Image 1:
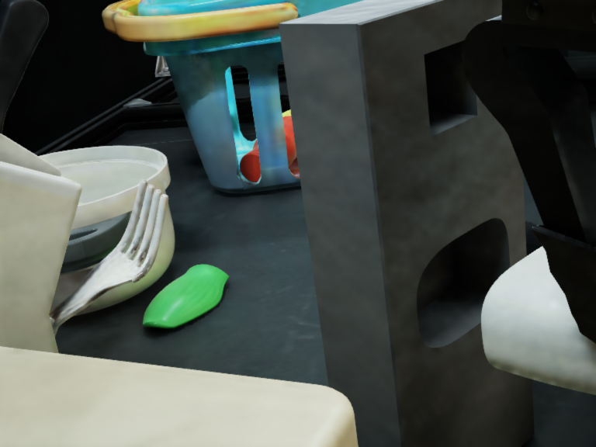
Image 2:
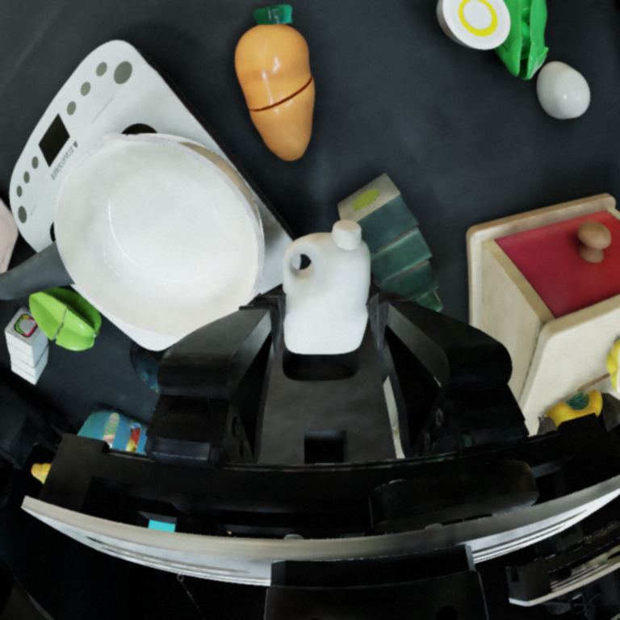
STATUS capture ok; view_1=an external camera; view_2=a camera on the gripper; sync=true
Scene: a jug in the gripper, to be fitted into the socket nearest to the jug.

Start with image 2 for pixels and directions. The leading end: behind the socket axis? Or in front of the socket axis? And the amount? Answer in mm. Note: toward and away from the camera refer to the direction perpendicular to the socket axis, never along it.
2 mm behind
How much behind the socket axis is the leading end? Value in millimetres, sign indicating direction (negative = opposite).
2
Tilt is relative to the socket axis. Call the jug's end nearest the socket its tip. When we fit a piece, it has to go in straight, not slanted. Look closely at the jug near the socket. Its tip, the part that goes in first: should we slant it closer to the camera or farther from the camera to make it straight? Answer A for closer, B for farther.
A
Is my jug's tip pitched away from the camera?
Yes.
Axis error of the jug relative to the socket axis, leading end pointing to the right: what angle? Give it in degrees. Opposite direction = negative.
-1
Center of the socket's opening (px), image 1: [466, 283]
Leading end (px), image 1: [523, 304]
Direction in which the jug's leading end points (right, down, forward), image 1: [-0.69, -0.13, 0.71]
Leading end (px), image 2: [322, 335]
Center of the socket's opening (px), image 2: [321, 359]
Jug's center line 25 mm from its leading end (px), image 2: [325, 302]
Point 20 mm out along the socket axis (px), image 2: [322, 336]
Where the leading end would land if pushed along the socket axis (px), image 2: [321, 357]
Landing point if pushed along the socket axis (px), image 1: [466, 289]
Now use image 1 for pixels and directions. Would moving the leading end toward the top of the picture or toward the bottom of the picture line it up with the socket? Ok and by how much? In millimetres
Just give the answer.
2 mm up
